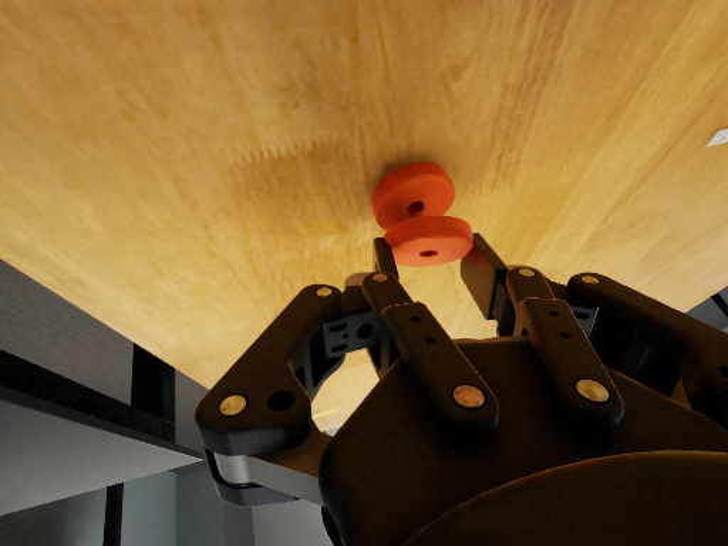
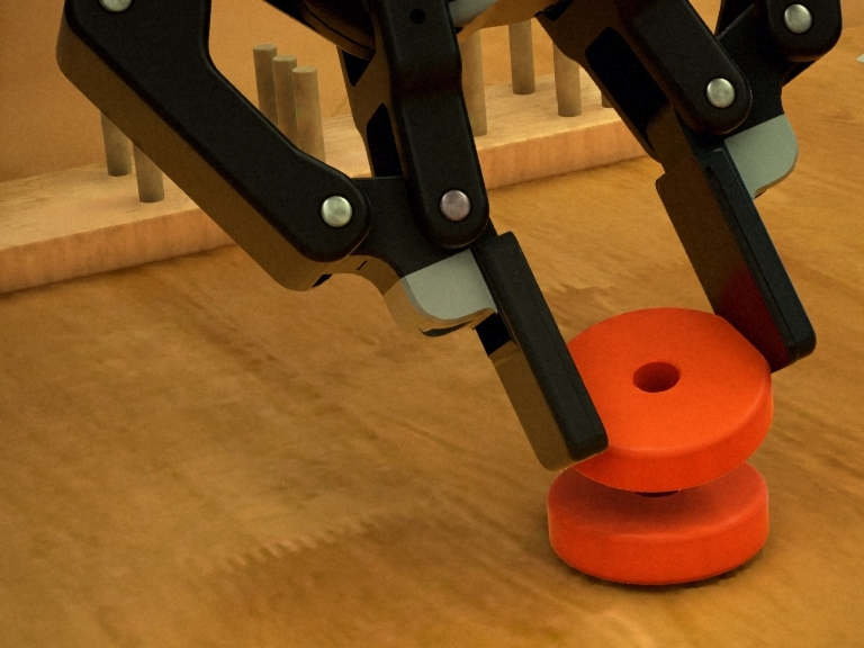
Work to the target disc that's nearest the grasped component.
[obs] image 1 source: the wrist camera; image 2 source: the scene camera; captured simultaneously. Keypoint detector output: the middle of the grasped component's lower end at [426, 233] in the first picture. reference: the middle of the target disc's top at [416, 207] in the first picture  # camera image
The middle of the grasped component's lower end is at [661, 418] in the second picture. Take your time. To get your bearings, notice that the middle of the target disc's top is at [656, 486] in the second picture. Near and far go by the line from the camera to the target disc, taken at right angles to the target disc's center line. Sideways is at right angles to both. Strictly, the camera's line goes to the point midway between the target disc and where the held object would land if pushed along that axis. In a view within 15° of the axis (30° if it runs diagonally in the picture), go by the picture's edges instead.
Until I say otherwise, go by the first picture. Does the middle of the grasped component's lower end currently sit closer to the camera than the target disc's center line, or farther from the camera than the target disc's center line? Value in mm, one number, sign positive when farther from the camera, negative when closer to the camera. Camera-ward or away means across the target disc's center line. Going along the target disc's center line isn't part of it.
1.9
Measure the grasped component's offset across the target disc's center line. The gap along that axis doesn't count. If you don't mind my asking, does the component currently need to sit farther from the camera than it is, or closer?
closer
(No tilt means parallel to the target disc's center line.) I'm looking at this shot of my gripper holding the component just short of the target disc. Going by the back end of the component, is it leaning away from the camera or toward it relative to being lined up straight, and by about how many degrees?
Away from the camera, 9°
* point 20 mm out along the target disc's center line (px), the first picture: [431, 243]
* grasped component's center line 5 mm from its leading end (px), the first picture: [427, 244]
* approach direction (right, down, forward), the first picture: [-0.25, -0.83, 0.50]
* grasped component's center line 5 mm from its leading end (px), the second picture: [658, 396]
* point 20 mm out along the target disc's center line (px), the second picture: [651, 378]
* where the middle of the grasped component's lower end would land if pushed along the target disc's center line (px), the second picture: [664, 489]
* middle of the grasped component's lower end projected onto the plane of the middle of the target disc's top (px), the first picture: [416, 210]
